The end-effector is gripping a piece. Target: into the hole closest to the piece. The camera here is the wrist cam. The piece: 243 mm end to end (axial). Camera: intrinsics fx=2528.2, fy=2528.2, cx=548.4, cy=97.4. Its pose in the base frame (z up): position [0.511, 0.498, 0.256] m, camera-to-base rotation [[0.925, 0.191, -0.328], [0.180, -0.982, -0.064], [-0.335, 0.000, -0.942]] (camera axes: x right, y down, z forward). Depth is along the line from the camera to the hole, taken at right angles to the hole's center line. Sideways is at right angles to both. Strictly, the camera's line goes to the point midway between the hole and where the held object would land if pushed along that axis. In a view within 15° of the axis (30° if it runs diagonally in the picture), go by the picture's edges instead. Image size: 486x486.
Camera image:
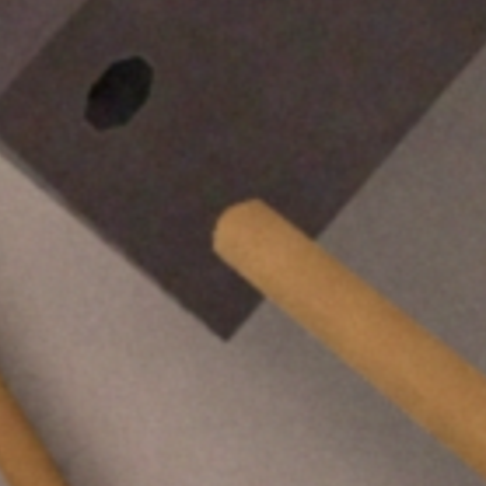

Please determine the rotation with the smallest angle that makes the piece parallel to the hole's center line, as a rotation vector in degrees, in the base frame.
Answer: [0, -1, 1]
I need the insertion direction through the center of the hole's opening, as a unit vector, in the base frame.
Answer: [-0.92, 0.33, -0.22]
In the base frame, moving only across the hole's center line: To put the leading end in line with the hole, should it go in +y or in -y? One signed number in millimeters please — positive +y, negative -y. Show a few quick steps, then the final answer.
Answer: Move down in the image ≈ -2.0 mm, along [-0.39, -0.87, 0.31]
Move away from the camera ≈ -0.6 mm, along [0.09, -0.37, -0.92]
y: -2.0 × -0.87 + -0.6 × -0.37 = 2.0 mm
Final answer: 2.0
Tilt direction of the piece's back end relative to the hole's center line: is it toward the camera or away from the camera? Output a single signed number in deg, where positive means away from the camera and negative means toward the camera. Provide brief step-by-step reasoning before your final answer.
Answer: If it were straight, the piece would be seen about 57° from end-on
It's seen about 58° from end-on
Its back end leans 58 - 57 = 1° away from the camera, so its leading end points toward the camera
Final answer: 1
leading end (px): [231, 221]
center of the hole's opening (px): [119, 93]
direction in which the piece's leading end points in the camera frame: [-0.72, -0.51, 0.47]
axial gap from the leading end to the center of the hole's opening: 13.4 mm
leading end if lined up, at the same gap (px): [246, 194]
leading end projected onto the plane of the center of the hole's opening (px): [105, 119]
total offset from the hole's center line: 2.1 mm
